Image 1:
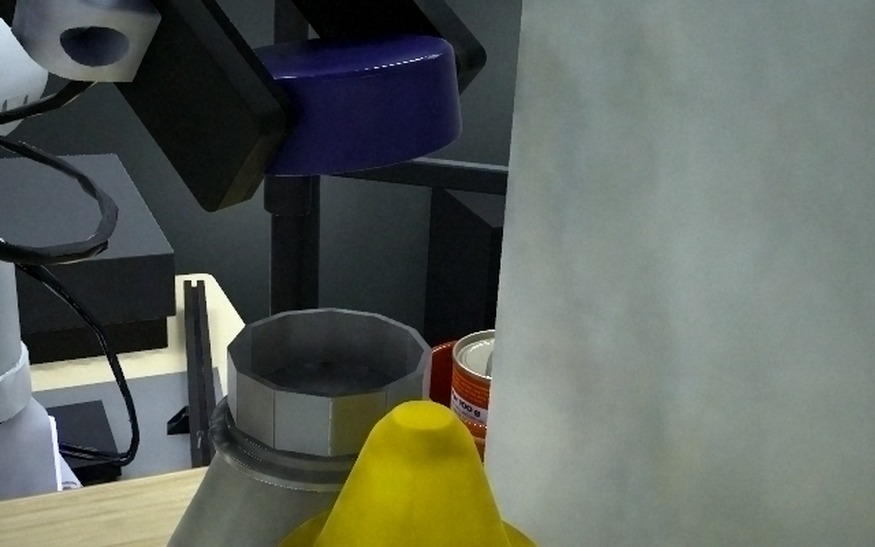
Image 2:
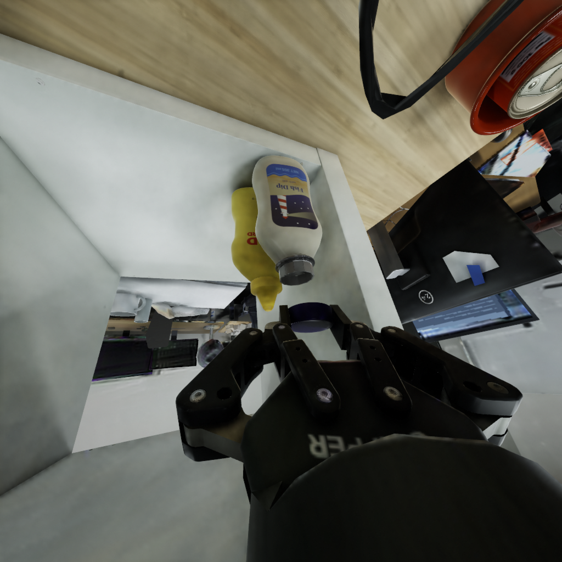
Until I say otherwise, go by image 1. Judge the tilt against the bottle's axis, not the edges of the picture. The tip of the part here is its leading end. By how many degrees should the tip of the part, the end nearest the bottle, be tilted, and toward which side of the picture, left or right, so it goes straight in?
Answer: 8° to the left
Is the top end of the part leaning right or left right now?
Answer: Left
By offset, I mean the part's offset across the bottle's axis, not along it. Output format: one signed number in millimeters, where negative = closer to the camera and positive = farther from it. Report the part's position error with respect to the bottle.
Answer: 5.9
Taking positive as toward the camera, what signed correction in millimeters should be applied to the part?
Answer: +5.9 mm
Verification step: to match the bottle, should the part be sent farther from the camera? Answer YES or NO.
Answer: NO
